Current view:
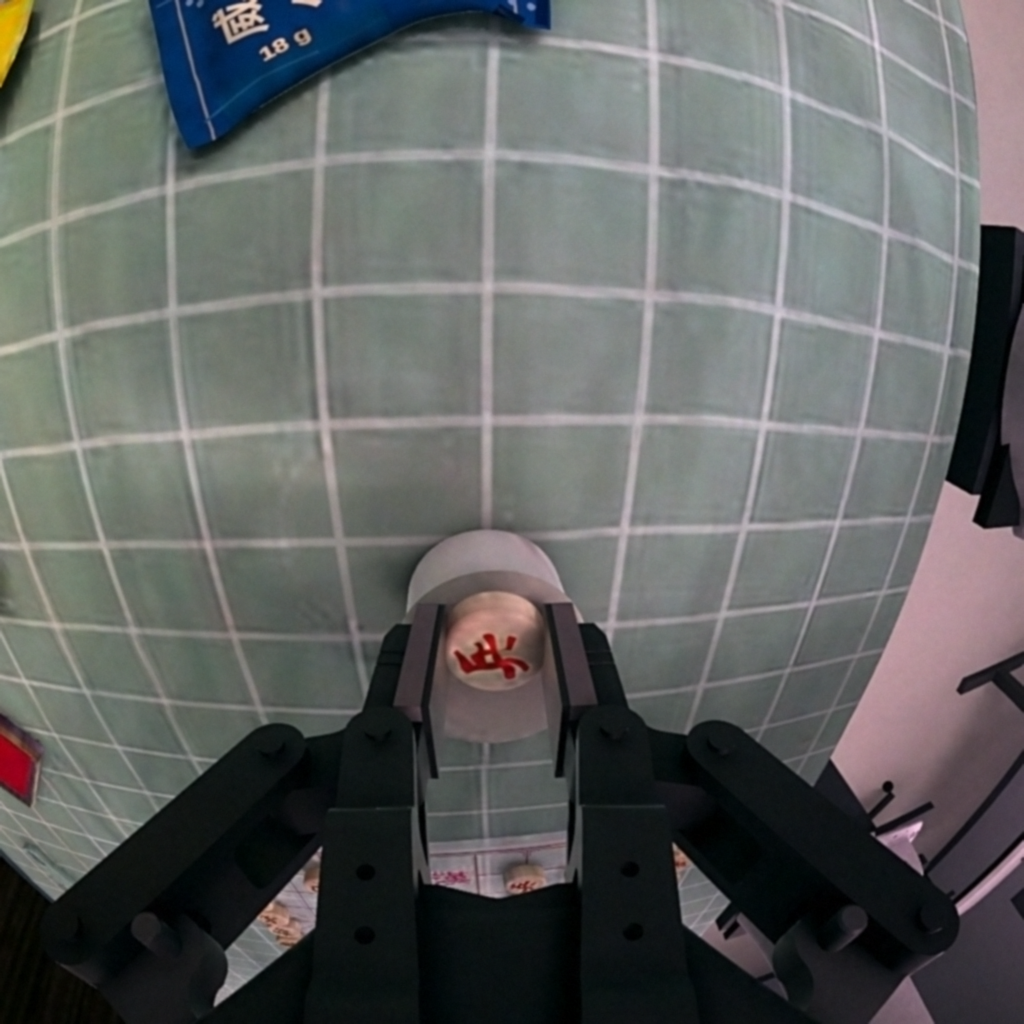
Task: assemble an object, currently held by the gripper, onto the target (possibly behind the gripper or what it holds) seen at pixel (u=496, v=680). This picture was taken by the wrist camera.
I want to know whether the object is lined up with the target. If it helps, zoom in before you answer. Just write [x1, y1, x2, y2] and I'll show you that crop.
[280, 350, 740, 810]
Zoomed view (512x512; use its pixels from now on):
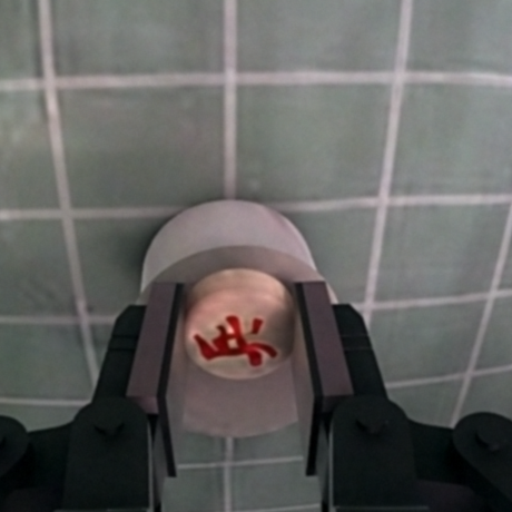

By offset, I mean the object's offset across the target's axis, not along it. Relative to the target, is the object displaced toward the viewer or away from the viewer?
Toward the viewer

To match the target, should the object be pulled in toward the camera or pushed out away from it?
Pushed out

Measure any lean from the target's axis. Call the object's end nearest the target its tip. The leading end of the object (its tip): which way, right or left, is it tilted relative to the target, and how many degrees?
Right, 4.8°

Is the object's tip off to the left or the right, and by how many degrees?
The right, 4.8°

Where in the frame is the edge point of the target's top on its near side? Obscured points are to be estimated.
(227, 277)

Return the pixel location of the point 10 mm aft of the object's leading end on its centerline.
(239, 340)

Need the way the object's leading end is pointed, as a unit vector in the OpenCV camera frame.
[-0.03, -0.42, 0.91]

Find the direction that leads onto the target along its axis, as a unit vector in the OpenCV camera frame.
[-0.12, -0.41, 0.90]

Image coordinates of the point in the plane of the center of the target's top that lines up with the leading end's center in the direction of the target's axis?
(238, 307)

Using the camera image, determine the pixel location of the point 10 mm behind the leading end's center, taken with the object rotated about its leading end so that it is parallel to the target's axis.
(243, 340)
